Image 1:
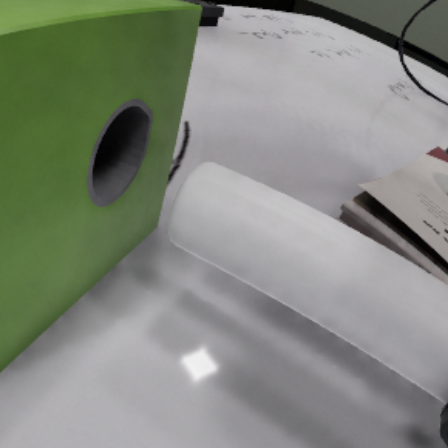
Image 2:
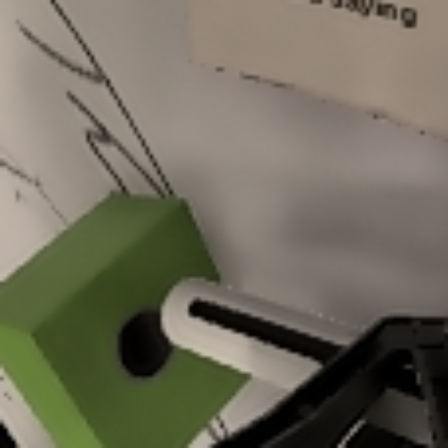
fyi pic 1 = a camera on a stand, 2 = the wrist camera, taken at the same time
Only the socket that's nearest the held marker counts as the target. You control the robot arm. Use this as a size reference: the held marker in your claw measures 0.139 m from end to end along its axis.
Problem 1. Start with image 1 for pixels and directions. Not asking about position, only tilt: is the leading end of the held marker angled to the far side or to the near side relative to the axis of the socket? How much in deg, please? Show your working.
If it were straight, the held marker would be seen about 75° from end-on
It's seen about 70° from end-on
Its back end leans 75 - 70 = 5° to the near side, so its leading end points to the far side
=> 5 deg to the far side

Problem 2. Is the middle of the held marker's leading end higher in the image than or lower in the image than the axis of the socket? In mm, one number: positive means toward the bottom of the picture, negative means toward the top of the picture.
3.4

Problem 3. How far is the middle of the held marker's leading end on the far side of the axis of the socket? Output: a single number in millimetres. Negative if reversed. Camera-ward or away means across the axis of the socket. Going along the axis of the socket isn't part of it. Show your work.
Image 1: leading end at (188, 201), socket at (122, 152)
Image 2: leading end at (185, 310), socket at (145, 343)
Let g be the gap along the axis, d the offset away from image 1's camera, and s the offset downward in image 1
s ≈ 3.4 mm
In image 1 it looks 14.5 mm out along the axis: 0.9 g + 0.43 d - 0.01 s = 14.5
In image 2 it looks -10.3 mm across the axis (down is positive): -0.93 d - 0.37 s = -10.3
Solving: g = 11.5 mm, d = 9.7 mm
=> 9.7
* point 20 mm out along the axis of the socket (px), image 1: (228, 198)
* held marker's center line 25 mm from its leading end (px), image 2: (258, 336)
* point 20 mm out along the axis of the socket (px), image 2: (197, 358)
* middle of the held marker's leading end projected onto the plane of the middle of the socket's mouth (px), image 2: (156, 304)
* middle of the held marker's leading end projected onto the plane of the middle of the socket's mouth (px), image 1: (135, 177)

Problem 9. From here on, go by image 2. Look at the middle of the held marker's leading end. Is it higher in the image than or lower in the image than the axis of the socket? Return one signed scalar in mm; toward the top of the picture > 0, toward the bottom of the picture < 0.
10.3

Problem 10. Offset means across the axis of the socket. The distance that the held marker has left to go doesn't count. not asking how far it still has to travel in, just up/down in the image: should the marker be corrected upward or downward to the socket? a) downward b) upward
a
